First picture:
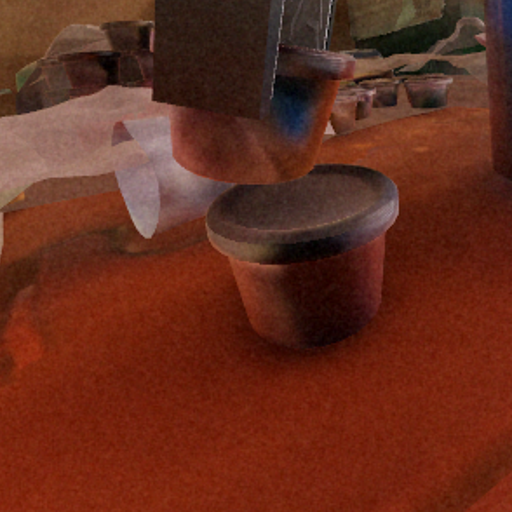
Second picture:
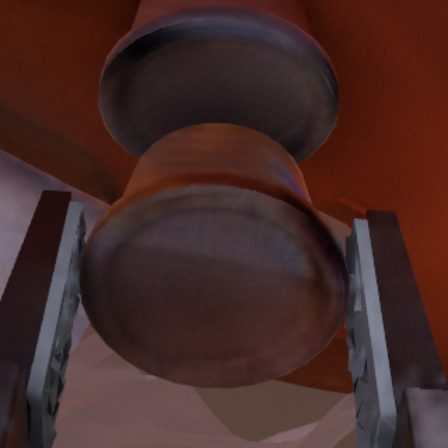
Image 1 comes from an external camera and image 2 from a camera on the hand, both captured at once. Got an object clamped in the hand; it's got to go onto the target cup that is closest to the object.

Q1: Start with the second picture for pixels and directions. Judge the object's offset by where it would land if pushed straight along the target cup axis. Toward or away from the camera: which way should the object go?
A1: Toward the camera

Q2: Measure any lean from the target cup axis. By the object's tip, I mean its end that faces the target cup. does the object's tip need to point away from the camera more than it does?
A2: no
